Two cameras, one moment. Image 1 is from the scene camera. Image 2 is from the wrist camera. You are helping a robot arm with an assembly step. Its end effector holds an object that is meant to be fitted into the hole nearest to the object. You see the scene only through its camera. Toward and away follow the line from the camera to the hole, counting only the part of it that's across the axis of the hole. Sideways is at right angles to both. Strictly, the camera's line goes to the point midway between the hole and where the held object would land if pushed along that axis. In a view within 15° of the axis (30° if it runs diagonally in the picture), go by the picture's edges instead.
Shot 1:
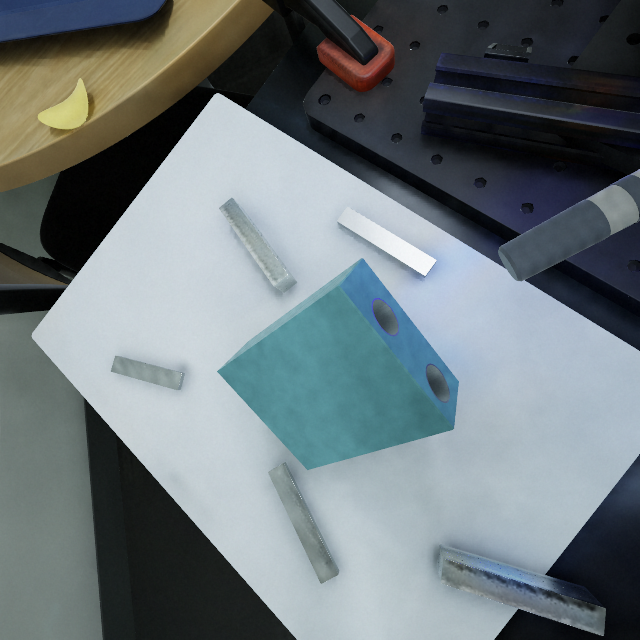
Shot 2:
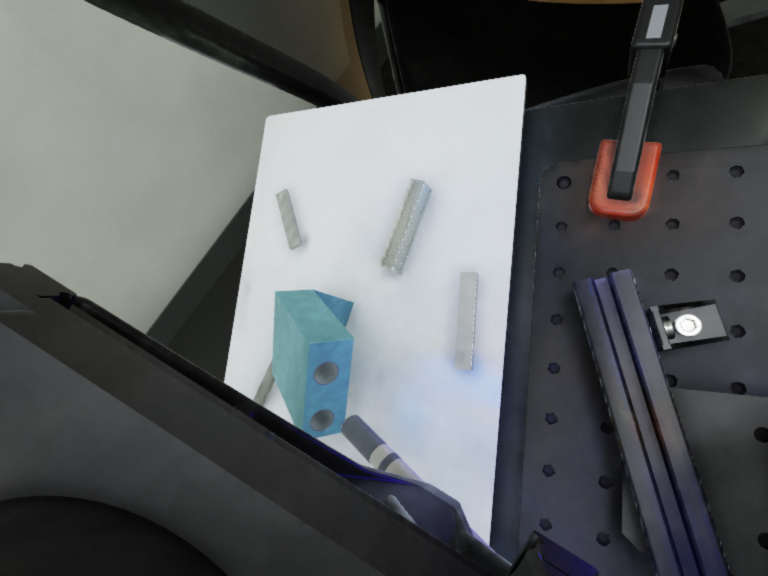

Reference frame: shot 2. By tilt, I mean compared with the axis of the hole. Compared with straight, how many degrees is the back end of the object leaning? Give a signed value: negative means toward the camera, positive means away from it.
+13°
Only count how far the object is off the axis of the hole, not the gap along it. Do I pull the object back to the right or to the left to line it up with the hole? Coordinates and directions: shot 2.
right
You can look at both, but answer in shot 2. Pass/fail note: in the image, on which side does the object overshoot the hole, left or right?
Left
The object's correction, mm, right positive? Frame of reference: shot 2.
2.8 mm
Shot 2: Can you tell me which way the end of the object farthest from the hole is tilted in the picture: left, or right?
Right
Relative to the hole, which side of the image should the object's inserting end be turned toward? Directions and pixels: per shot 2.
Right
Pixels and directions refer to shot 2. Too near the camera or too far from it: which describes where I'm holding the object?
Too far from it.
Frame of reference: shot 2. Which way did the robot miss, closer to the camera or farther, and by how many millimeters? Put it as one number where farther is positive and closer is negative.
+2.0 mm
